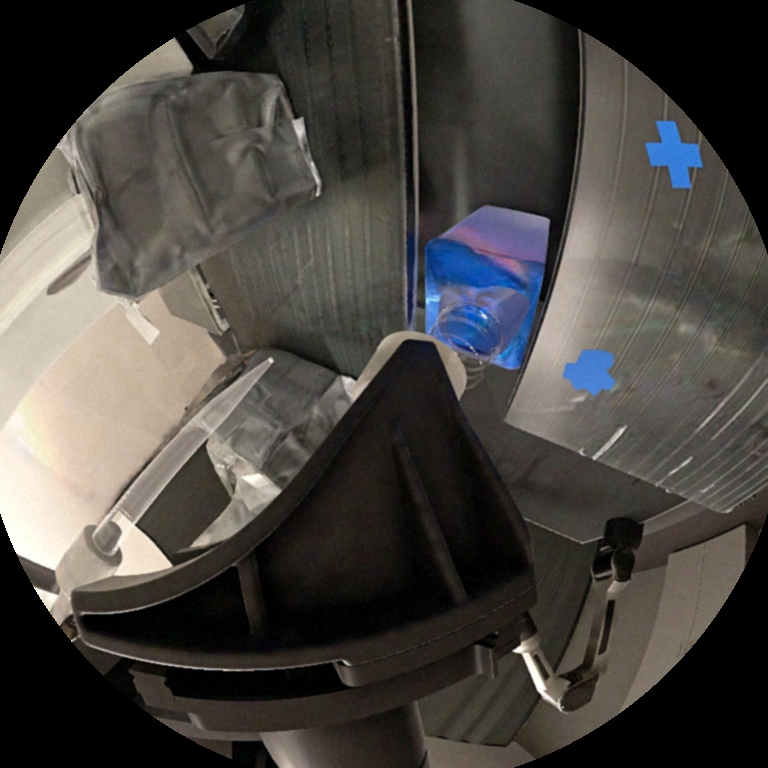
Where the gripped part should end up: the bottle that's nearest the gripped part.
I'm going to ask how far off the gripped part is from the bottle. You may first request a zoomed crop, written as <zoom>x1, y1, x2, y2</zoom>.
<zoom>360, 270, 520, 430</zoom>
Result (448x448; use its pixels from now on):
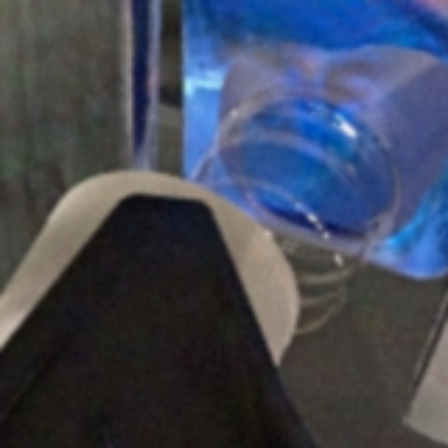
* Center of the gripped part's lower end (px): (170, 277)
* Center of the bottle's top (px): (252, 265)
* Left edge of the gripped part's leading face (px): (53, 215)
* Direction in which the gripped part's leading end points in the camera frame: [0.44, -0.71, 0.55]
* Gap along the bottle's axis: 15.2 mm
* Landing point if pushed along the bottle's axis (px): (209, 218)
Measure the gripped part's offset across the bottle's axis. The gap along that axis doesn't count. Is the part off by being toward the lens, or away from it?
Toward the lens, 3.9 mm.
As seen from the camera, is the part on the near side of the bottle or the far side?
near
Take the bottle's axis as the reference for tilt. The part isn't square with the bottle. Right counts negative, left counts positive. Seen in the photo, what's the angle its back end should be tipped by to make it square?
5°
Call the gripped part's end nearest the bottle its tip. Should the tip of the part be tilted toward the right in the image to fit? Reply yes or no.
yes
